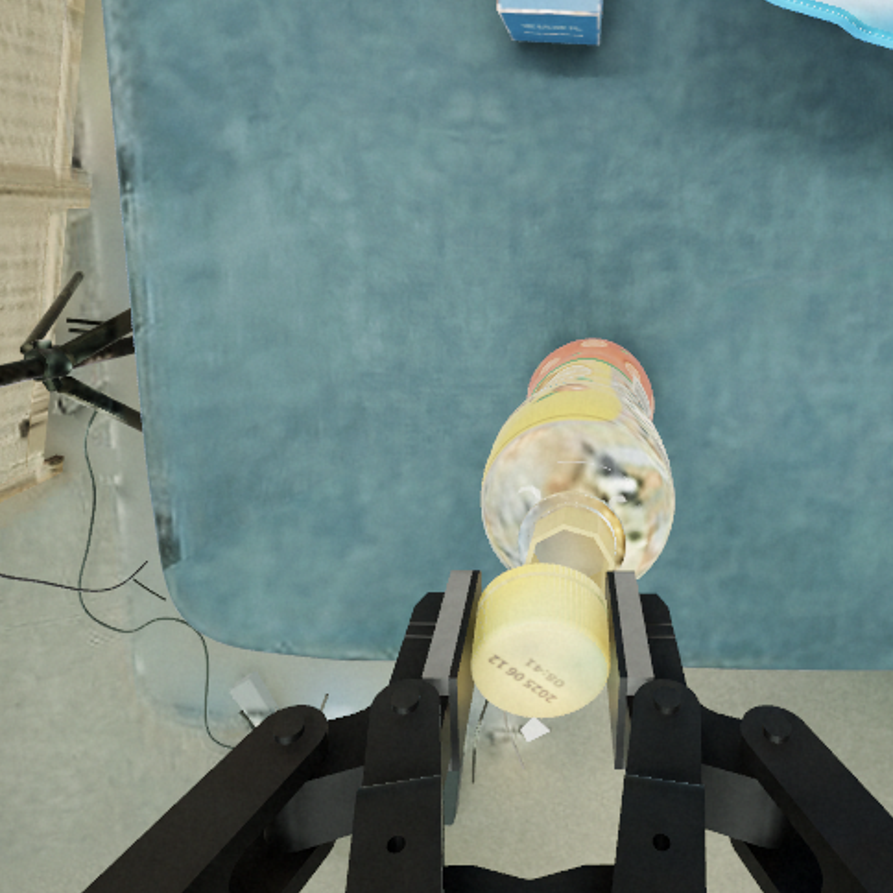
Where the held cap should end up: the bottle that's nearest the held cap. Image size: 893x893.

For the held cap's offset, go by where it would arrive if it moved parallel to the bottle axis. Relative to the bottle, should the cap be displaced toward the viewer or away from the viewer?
Away from the viewer

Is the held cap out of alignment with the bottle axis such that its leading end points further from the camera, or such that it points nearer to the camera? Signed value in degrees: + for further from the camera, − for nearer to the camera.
-16

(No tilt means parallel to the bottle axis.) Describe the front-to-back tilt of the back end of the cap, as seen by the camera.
Leaning away from the camera

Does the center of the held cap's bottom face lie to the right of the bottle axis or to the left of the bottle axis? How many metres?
0.005 m left

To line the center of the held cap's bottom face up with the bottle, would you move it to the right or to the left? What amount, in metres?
0.005 m right

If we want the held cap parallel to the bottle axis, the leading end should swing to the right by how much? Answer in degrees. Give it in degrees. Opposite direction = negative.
6

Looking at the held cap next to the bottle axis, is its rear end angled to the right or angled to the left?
right
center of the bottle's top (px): (568, 568)
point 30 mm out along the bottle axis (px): (560, 628)
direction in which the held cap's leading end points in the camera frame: [-0.02, -0.42, 0.91]
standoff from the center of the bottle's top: 0.028 m
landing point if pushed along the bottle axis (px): (553, 558)
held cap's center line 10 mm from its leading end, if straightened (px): (538, 637)
